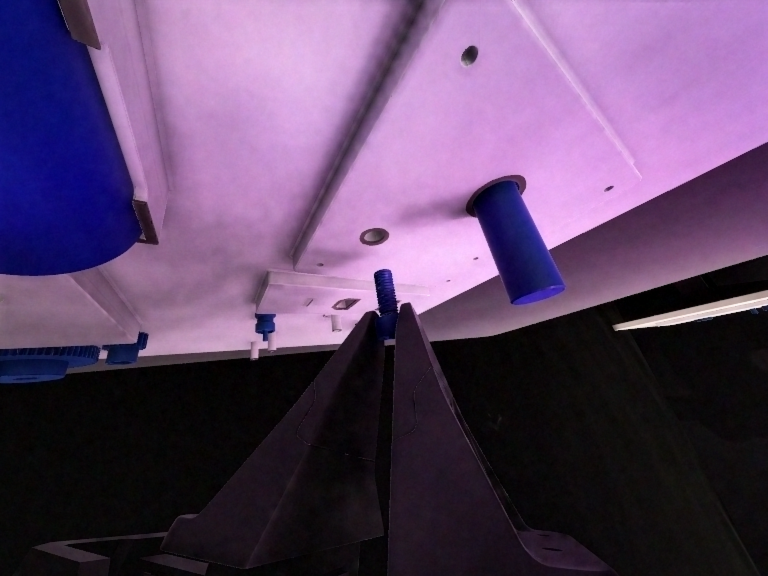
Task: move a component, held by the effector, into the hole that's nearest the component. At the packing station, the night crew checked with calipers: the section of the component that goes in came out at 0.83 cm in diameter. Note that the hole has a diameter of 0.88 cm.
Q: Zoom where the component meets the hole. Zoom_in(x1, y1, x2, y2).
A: zoom_in(290, 200, 450, 360)
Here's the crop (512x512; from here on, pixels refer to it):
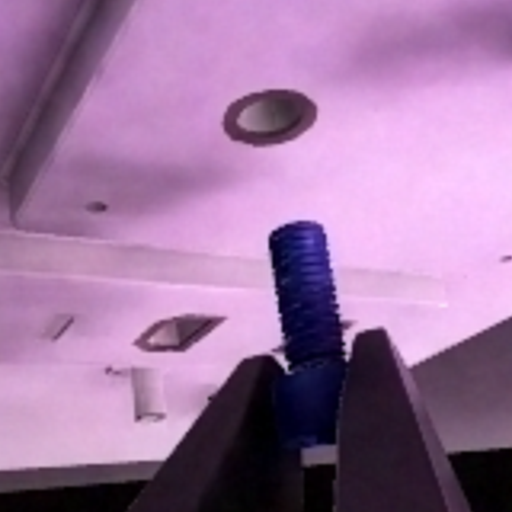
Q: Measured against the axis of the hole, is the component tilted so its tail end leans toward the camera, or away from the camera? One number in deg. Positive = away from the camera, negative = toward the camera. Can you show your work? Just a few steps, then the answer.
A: If it were straight, the component would be seen about 65° from end-on
It's seen about 66° from end-on
Its tail end leans 66 - 65 = 1° away from the camera, so its leading end points toward the camera
Answer: 1
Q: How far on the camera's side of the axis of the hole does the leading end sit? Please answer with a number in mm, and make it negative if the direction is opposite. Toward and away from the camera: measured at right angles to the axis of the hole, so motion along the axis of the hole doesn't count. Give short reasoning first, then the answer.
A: Leading end at (296, 233), hole at (270, 119)
Gap along the axis ≈ 12.7 mm
Pushed straight in, it lands at (281, 154)
Its miss has a component of 36.9 px away from the camera
Scale that way ≈ 3.93 px/mm
Offset = 36.9 / 3.93 = 9.4 mm
Answer: -9.4
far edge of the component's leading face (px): (298, 245)
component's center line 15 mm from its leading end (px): (314, 337)
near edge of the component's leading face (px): (294, 221)
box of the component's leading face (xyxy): [267, 220, 325, 246]
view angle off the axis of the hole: 56°
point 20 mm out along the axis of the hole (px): (295, 255)
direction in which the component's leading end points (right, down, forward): [-0.16, -0.93, 0.34]
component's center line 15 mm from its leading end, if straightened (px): (315, 336)
